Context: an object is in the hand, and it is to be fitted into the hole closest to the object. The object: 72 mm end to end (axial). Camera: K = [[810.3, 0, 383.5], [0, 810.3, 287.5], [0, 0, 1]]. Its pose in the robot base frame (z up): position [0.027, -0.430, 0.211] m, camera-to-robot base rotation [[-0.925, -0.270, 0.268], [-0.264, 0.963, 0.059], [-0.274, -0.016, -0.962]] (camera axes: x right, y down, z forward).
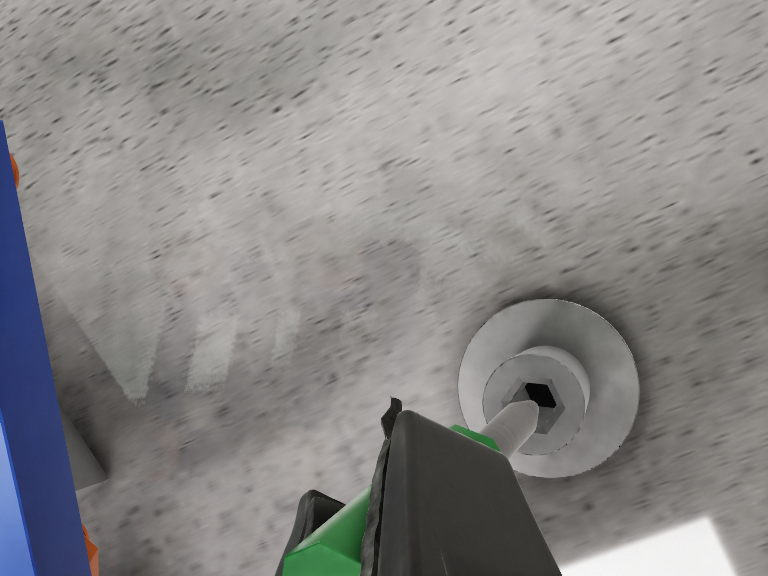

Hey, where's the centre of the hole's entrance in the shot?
(532, 404)
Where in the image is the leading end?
(531, 407)
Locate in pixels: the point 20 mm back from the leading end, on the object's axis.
(493, 445)
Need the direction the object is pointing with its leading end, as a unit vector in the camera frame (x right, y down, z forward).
[0.49, -0.22, 0.84]
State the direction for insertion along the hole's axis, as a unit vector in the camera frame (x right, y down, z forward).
[0.27, 0.02, 0.96]
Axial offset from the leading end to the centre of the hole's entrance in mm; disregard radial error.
Unclear when looking along the axis: roughly 2 to 21 mm. A side view would help.
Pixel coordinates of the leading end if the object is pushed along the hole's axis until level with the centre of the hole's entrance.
(538, 398)
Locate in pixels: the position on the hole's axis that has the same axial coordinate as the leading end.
(525, 414)
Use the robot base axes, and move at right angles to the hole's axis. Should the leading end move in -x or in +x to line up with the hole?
+x
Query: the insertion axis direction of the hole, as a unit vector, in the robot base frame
[0.00, 0.00, -1.00]
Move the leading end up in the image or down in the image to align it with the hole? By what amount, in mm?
down, 1.5 mm
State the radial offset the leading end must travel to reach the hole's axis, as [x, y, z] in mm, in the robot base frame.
[0.8, 1.8, 0.0]
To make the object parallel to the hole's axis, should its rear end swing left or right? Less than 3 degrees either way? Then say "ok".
right
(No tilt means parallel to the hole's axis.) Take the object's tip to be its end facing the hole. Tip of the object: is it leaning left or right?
Right.
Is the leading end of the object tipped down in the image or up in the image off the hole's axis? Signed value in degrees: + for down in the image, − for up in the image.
-13
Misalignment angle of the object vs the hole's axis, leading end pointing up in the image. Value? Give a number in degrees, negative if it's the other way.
13
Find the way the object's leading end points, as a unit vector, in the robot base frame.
[-0.17, -0.29, -0.94]
